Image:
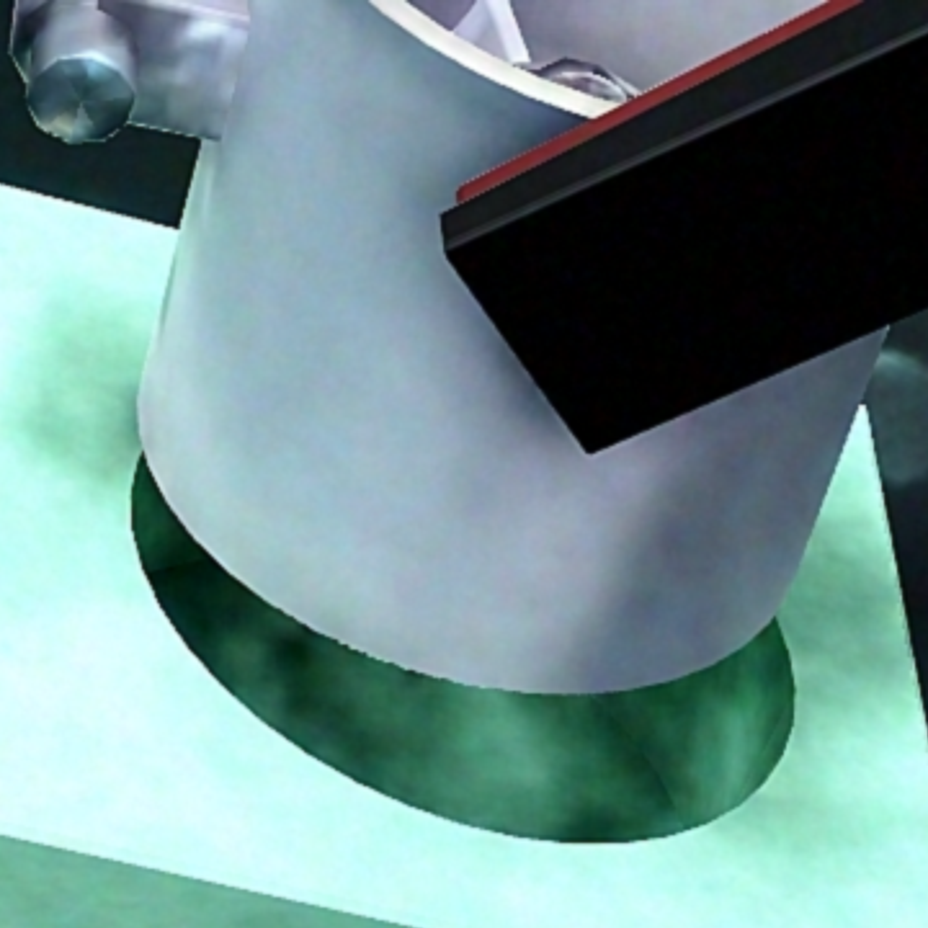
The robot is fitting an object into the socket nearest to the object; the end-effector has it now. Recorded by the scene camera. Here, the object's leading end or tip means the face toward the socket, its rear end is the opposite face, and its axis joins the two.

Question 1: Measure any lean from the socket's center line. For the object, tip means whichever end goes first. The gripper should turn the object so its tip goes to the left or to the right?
So the tip goes to the left.
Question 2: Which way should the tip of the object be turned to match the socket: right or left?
Left
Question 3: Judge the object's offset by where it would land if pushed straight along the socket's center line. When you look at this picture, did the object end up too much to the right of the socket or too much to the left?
left
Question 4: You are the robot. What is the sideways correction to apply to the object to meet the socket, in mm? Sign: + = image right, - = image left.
+4 mm
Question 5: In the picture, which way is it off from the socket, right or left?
left
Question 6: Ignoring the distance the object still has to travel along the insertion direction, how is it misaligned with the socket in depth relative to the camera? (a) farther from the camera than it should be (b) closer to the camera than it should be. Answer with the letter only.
a
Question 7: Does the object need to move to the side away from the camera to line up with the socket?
No
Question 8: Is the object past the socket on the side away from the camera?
Yes
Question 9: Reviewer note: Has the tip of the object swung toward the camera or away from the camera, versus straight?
The tip has swung 2° away from the camera.
